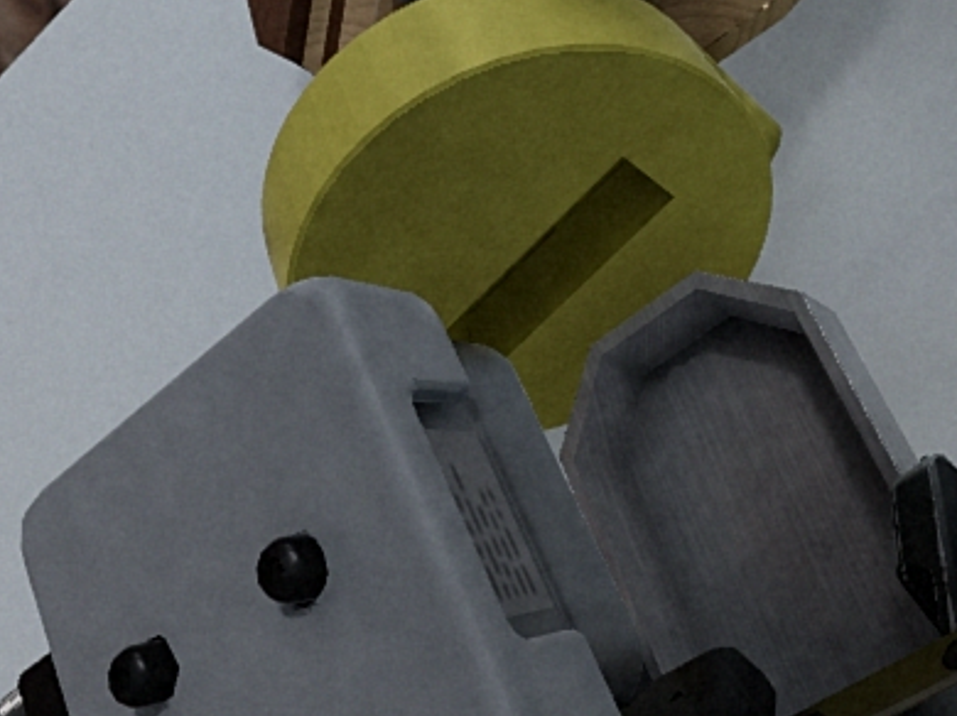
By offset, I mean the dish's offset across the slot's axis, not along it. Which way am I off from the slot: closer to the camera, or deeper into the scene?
Closer to the camera.

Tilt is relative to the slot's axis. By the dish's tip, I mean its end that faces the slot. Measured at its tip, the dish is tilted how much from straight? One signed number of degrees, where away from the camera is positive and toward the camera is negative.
-13°

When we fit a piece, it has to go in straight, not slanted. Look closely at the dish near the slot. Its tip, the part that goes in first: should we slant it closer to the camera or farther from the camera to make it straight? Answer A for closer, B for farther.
B

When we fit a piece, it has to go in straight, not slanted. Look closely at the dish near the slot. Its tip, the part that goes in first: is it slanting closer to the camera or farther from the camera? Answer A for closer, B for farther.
A

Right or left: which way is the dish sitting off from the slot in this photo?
right
